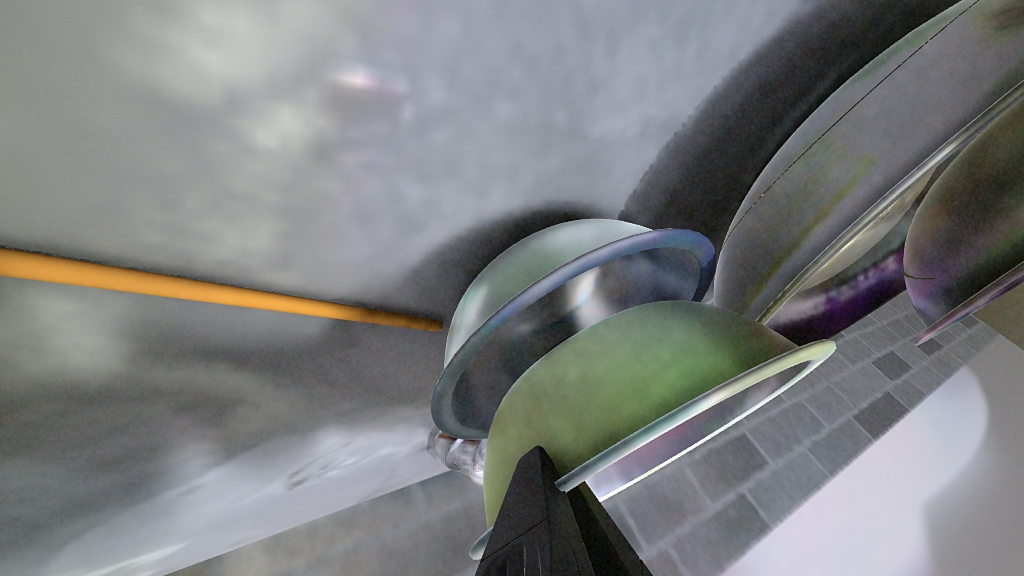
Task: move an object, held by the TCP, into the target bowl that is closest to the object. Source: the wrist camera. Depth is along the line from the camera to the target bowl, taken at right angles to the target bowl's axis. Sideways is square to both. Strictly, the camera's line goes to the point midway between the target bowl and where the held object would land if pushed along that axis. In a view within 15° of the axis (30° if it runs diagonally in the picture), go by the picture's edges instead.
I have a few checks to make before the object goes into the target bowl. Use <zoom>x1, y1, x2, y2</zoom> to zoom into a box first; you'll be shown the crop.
<zoom>220, 40, 730, 550</zoom>
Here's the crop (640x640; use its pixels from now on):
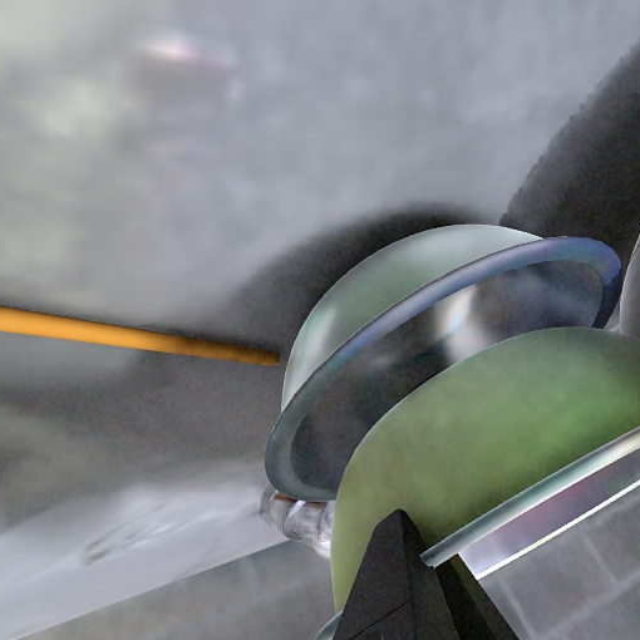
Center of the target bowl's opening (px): [455, 394]
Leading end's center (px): [467, 409]
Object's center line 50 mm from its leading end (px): [542, 528]
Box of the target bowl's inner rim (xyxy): [288, 261, 606, 492]
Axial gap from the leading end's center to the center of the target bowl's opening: 12.2 mm
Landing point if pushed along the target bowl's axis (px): [450, 385]
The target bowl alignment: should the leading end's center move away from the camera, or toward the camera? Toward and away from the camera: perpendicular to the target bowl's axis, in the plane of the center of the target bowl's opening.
Away
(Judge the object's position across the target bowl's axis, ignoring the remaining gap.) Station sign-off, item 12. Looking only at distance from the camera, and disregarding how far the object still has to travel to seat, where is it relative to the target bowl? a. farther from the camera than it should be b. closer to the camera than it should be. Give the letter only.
b
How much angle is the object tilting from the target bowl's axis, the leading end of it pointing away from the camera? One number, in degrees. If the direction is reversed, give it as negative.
-1
